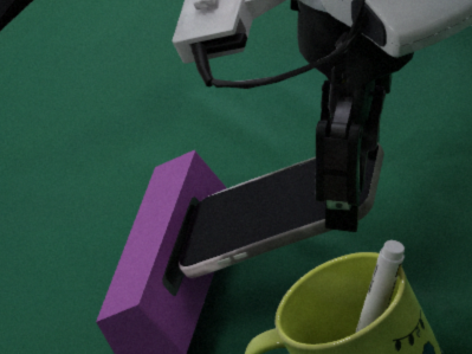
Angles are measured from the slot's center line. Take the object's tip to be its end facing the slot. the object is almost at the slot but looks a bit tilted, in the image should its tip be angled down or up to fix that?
its tip should be angled down.
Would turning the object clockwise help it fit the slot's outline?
Yes.
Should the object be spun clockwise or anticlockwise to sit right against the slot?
clockwise
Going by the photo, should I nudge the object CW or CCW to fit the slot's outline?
Nudge it 2° CW.
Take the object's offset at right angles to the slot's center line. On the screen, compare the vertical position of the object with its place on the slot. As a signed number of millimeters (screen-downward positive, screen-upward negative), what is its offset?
-2.0 mm
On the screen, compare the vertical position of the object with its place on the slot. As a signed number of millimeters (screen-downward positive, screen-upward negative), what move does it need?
+2.0 mm
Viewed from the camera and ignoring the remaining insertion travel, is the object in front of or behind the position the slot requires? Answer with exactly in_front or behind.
behind
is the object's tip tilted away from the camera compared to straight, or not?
no
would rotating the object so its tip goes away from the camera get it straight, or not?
yes
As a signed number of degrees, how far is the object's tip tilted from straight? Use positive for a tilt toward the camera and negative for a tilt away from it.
+4°
